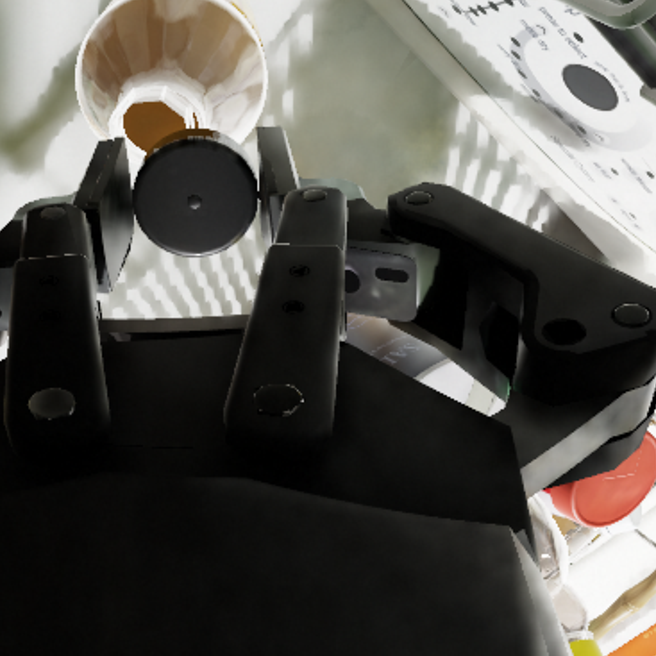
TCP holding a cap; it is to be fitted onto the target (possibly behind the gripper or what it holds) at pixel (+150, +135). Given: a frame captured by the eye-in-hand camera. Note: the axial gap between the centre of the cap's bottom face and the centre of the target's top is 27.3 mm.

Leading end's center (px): x=196, y=186
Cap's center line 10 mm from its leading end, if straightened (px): x=195, y=204
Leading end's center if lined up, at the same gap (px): x=140, y=174
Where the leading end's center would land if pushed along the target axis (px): x=200, y=145
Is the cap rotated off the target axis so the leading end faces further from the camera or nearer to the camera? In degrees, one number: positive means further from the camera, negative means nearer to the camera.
9
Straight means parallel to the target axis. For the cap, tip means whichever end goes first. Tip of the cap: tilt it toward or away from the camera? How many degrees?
Toward, 9°
